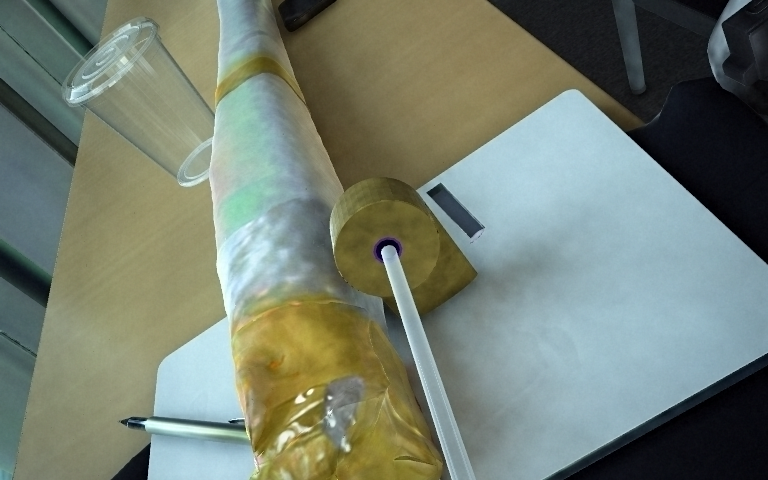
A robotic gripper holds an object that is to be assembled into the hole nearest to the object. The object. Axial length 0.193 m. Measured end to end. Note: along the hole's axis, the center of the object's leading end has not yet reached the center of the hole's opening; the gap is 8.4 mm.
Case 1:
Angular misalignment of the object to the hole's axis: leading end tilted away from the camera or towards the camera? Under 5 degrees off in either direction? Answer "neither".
towards

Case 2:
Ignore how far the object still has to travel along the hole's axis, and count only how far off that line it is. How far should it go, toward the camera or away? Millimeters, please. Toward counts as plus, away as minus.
-4 mm
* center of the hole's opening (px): (387, 250)
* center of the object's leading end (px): (388, 251)
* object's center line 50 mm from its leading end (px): (415, 332)
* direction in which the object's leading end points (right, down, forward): [-0.17, -0.51, 0.84]
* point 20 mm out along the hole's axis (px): (395, 273)
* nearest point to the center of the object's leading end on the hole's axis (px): (390, 259)
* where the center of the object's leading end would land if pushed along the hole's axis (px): (385, 242)
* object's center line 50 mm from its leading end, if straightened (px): (410, 319)
